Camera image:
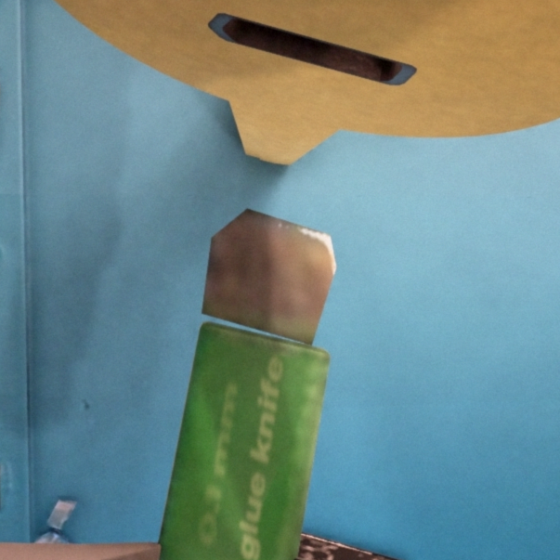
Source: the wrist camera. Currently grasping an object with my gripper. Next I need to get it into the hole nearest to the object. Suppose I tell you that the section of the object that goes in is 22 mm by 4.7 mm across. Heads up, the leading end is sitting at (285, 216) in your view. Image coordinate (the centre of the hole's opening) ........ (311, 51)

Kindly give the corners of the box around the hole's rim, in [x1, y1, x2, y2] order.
[222, 18, 400, 80]

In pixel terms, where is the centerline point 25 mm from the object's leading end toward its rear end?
(255, 372)

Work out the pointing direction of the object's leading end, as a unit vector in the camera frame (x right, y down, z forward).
[0.19, -0.98, 0.00]

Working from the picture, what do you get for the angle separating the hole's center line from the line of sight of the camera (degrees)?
68.3

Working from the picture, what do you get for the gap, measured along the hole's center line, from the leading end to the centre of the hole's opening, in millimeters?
22

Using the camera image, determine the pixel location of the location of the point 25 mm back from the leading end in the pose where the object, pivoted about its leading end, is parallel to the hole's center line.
(251, 370)

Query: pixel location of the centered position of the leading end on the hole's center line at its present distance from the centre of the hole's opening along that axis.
(276, 209)

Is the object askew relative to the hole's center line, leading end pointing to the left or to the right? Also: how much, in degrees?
1.7 degrees left

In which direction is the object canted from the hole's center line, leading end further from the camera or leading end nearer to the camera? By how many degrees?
1.9 degrees further

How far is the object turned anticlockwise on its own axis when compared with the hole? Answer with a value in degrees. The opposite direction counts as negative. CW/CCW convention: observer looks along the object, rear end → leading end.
-0.9

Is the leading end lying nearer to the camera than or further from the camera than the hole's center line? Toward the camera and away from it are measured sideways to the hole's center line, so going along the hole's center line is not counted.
Further

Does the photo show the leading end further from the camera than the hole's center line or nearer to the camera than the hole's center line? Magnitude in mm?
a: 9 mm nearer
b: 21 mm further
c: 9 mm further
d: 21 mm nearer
c
